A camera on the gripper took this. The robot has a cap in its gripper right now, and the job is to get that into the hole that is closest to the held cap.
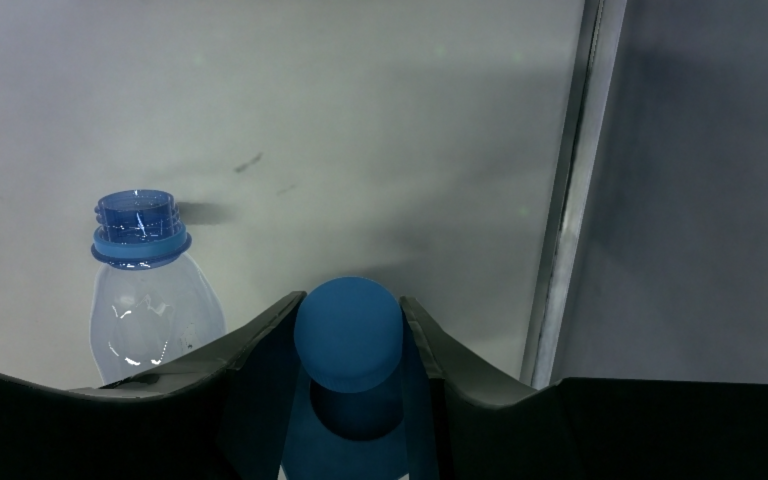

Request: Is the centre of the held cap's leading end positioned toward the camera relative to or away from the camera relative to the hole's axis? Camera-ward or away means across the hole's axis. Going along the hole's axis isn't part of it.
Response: away
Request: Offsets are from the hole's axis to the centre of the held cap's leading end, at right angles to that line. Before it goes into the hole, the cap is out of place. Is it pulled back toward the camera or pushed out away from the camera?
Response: Pushed out
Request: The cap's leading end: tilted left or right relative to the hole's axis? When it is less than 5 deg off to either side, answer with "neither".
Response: right
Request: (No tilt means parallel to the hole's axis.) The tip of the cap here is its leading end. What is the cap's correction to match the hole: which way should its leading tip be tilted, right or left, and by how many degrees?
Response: Left, 8 degrees
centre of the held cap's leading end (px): [351, 339]
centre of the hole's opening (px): [361, 384]
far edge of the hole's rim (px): [371, 336]
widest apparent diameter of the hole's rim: 106 px
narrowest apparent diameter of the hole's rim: 103 px
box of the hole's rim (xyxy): [309, 335, 412, 441]
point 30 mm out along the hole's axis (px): [369, 357]
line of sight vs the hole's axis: 15 deg
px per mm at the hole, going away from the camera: 2.9
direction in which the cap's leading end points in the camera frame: [0.02, 0.58, 0.82]
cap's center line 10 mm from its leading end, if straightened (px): [353, 327]
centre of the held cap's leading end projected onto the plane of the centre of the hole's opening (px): [347, 366]
